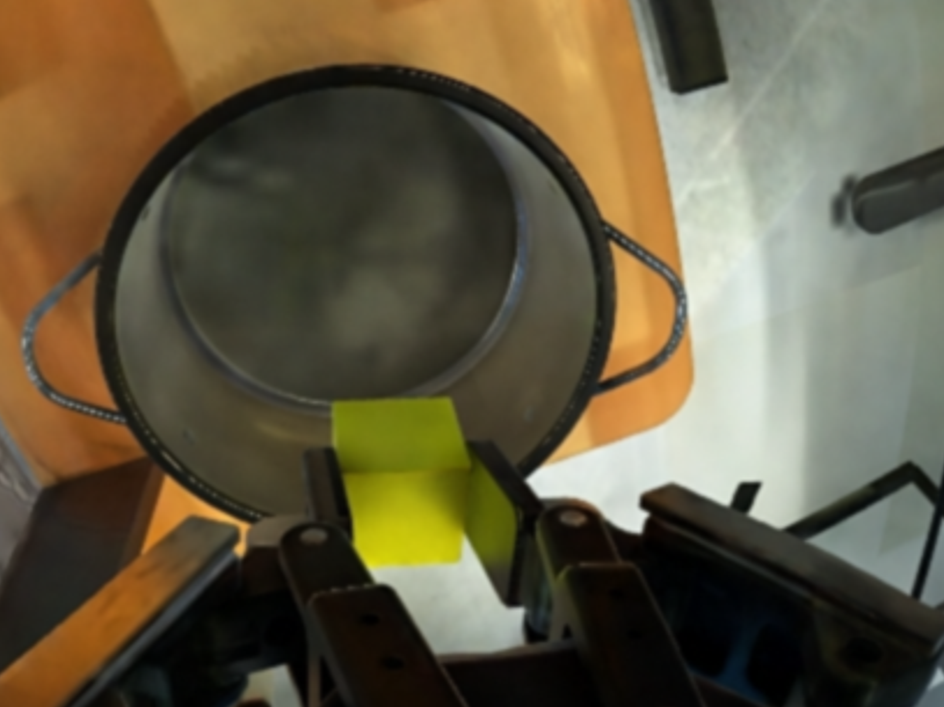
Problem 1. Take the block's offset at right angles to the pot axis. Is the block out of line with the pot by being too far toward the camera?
No

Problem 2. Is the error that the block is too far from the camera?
Yes

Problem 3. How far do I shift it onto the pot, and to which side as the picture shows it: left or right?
2.4 mm to the left

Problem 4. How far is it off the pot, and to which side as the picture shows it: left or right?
2.4 mm to the right
